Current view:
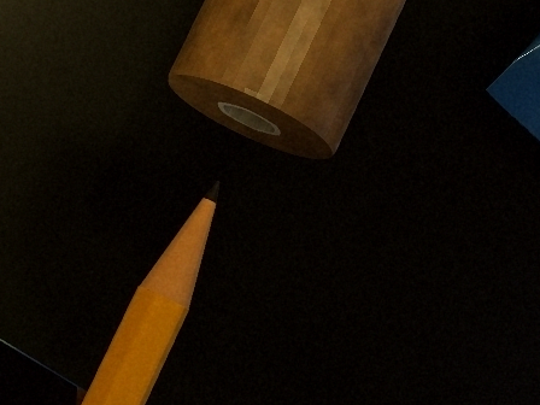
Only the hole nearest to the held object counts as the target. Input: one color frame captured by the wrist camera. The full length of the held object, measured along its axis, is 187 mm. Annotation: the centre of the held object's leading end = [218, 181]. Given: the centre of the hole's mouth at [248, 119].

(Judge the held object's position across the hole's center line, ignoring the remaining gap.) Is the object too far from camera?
No
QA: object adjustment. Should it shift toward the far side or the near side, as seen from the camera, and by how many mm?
Far side, 4.1 mm
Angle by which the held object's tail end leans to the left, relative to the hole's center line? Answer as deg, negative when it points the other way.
0
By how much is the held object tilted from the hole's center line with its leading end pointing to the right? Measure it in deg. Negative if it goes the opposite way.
0
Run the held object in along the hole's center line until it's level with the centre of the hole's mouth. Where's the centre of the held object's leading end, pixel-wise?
[251, 112]
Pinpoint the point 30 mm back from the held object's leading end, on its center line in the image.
[119, 391]
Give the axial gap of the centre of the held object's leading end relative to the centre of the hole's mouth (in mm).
10.2 mm
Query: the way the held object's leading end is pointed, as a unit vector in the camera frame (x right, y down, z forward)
[0.43, -0.89, 0.16]
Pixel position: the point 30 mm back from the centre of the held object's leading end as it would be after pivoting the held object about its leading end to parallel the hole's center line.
[120, 389]
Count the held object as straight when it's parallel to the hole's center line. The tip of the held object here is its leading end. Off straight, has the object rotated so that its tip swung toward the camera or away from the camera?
Away from the camera
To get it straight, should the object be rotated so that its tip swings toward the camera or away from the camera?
Toward the camera
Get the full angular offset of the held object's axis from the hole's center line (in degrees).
5°
